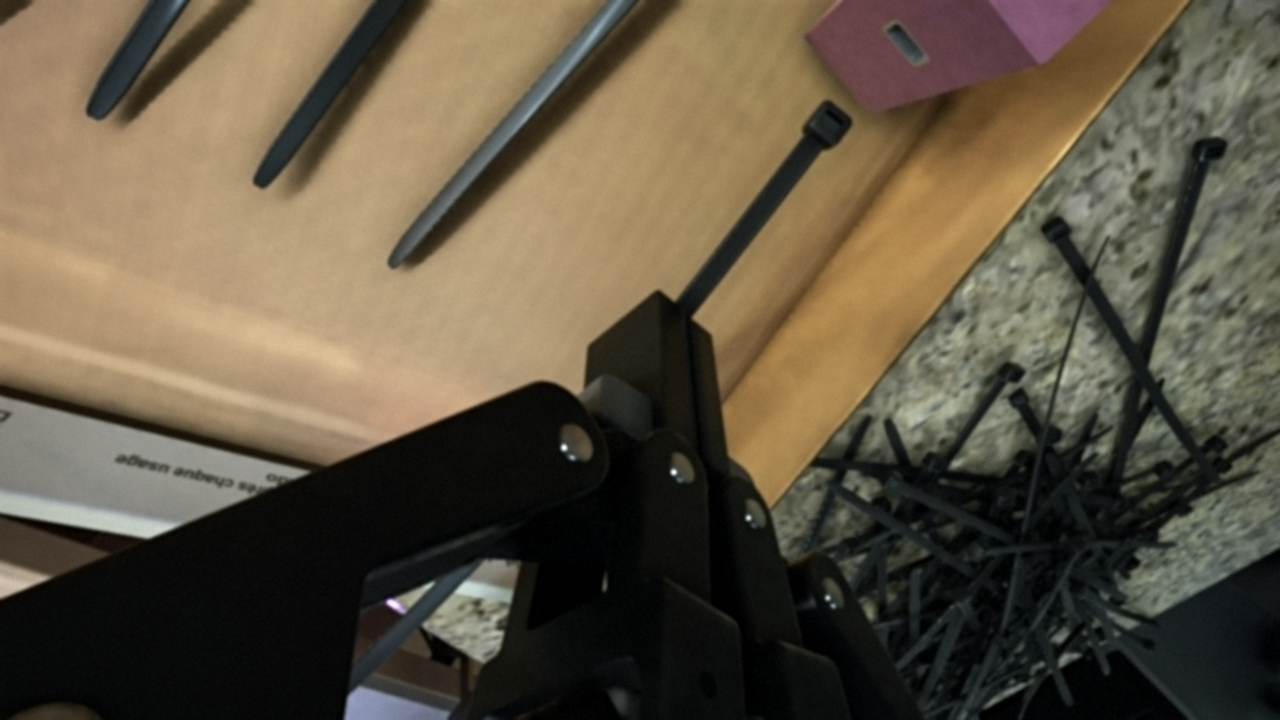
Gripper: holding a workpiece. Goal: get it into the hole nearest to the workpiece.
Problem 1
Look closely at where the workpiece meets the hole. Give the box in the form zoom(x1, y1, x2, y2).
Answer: zoom(620, 0, 960, 340)
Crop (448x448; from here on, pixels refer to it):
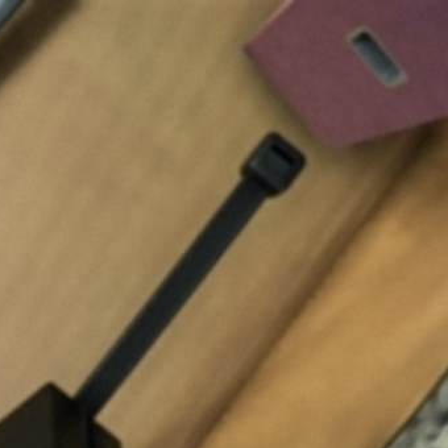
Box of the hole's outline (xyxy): [348, 29, 405, 85]
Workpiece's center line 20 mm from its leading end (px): (195, 254)
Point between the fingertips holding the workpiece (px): (38, 446)
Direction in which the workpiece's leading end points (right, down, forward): [0.64, -0.75, -0.16]
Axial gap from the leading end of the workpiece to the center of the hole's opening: 16.8 mm
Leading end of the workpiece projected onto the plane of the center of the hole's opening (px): (379, 54)
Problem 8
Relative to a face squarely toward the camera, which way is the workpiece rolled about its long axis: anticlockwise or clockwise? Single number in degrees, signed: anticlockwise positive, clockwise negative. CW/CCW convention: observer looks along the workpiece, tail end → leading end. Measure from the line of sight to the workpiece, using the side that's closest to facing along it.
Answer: -5
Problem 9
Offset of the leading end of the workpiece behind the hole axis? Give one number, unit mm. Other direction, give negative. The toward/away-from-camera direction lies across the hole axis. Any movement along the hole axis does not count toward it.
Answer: -1.6
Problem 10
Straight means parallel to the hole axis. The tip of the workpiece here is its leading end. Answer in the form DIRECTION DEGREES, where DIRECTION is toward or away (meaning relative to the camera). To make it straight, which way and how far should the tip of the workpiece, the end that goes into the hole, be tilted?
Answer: toward 4
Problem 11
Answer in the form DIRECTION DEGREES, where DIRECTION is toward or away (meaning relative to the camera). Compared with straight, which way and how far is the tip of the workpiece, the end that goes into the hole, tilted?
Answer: away 4
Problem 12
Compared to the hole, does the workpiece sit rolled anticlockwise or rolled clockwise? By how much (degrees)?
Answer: 4 deg anticlockwise
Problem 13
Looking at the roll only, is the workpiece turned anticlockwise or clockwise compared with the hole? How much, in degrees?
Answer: 4 deg anticlockwise
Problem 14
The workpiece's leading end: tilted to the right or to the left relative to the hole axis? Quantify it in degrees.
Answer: 5 deg left
